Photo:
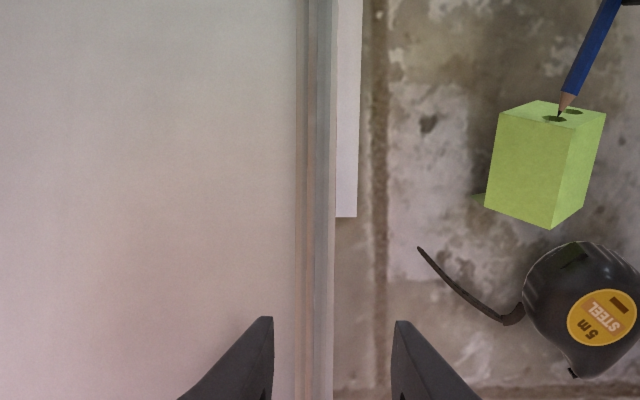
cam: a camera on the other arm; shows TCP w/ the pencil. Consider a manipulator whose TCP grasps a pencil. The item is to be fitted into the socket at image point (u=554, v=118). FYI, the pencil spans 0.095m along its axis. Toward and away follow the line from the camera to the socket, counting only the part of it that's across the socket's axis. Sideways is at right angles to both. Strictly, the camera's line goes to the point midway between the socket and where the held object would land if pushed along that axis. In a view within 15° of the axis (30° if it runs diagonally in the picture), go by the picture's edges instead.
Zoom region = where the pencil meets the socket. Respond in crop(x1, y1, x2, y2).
crop(500, 30, 620, 150)
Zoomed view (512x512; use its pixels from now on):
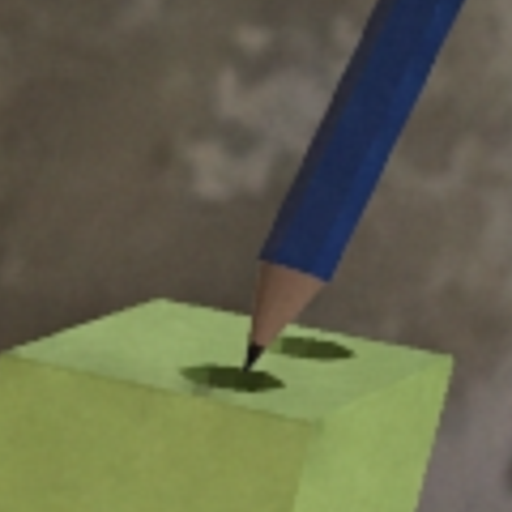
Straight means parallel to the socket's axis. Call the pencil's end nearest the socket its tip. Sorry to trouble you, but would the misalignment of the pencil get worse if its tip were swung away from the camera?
No
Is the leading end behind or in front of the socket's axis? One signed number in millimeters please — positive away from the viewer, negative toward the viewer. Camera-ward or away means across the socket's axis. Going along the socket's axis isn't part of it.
-7
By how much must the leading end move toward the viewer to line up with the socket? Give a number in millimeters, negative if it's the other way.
-7
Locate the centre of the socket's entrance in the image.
[231, 378]
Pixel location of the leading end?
[244, 372]
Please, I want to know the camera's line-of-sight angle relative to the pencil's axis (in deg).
90
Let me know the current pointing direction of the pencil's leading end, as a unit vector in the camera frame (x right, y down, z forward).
[-0.31, 0.90, 0.29]
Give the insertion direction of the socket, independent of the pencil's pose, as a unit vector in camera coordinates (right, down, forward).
[-0.02, 0.91, 0.42]
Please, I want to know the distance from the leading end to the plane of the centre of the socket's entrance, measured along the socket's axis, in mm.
3
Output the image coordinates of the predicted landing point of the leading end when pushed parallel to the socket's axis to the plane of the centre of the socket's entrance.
[239, 396]
